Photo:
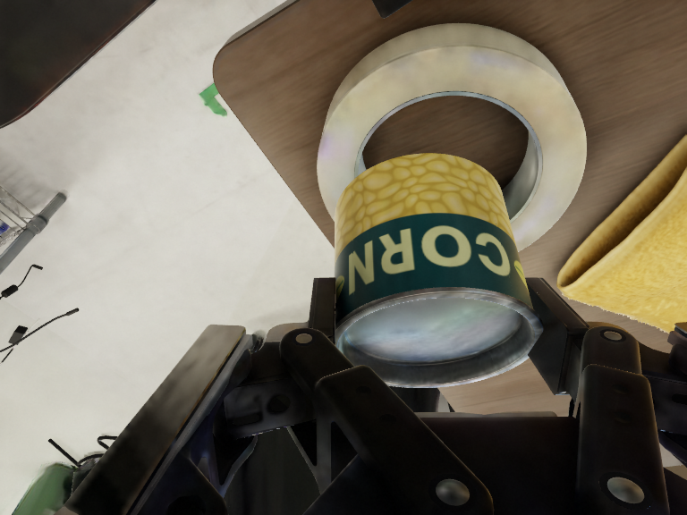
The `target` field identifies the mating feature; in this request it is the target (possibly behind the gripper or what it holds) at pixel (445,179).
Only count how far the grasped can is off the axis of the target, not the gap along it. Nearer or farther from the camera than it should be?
nearer

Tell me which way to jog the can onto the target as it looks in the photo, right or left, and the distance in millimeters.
Right, 12 millimeters

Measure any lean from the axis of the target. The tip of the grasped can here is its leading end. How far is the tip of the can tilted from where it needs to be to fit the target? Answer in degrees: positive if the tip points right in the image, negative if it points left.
-4°

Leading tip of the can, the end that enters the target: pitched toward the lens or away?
Toward the lens

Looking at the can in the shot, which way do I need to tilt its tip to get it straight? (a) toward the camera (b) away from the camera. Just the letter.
b
